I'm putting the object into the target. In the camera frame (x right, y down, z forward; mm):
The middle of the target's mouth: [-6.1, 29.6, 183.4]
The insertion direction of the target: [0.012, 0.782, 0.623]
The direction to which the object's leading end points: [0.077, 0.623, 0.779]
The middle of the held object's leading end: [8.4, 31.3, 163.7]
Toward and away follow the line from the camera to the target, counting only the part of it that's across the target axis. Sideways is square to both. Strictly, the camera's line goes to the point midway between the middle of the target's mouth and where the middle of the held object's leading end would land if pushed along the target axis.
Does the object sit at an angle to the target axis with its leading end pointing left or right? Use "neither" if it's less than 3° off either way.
right
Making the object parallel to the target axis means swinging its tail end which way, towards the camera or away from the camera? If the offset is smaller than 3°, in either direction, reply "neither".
away
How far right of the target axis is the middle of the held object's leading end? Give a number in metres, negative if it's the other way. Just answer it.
0.015
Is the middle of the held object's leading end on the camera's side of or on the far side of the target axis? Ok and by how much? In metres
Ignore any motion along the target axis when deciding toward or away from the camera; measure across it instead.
0.017 m to the camera's side
